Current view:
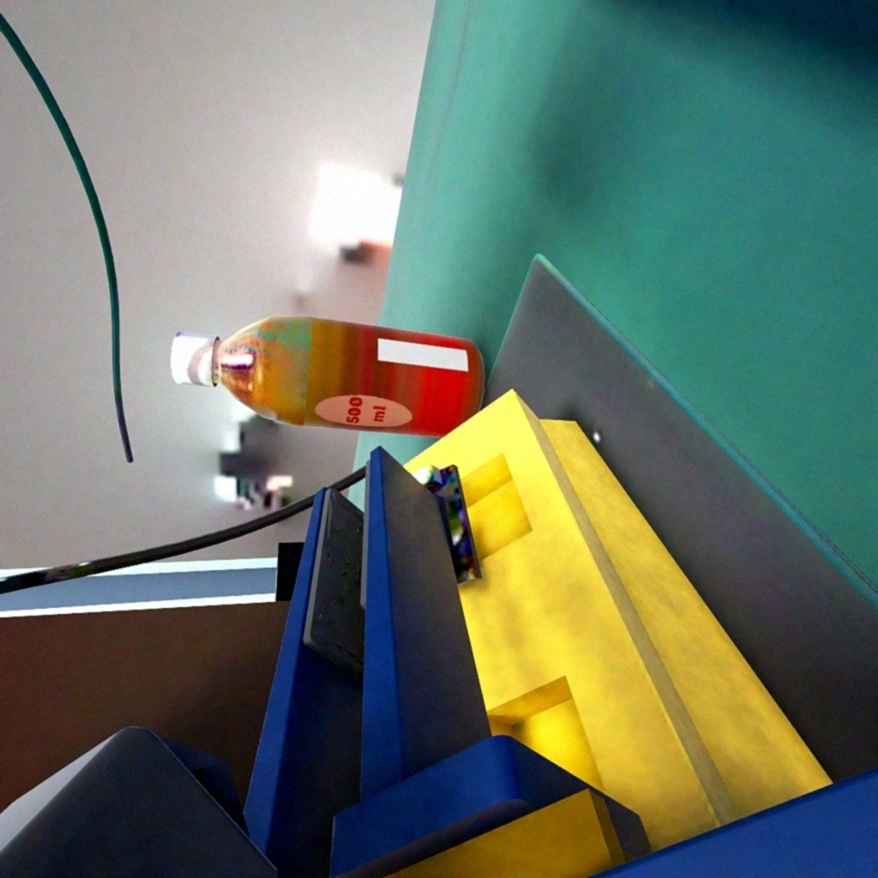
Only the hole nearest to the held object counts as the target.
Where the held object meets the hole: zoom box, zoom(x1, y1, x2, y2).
zoom(260, 350, 710, 800)
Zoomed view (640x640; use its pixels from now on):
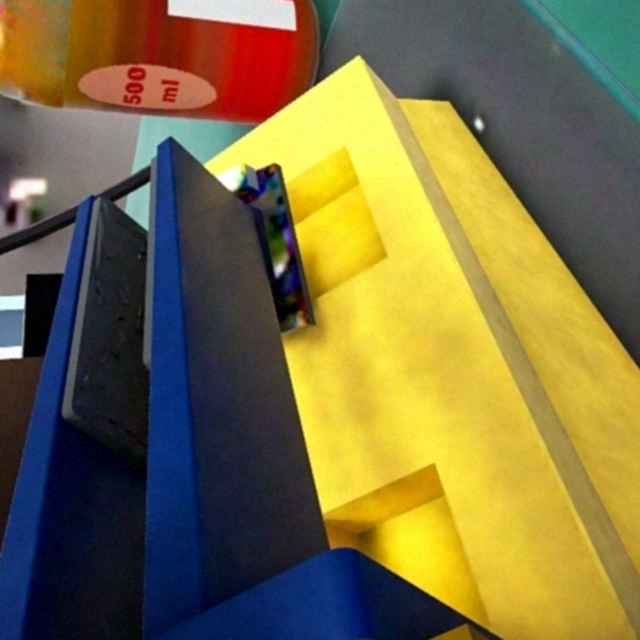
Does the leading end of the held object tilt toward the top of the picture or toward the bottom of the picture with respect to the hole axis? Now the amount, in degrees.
Up, 8°
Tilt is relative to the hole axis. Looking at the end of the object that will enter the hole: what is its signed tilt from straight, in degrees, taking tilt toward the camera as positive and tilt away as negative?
-17°
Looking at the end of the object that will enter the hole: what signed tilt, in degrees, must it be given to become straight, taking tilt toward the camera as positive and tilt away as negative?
17°
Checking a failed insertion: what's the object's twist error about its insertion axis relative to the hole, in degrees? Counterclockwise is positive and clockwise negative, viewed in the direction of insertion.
-11°
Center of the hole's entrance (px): (303, 234)
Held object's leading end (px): (227, 266)
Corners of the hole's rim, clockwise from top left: (236, 216), (345, 144), (388, 256), (256, 333)
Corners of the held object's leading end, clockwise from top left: (155, 218), (281, 165), (316, 325), (173, 369)
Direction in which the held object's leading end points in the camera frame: [0.51, 0.33, 0.79]
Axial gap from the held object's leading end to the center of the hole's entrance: 17.7 mm
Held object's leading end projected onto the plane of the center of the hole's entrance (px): (272, 296)
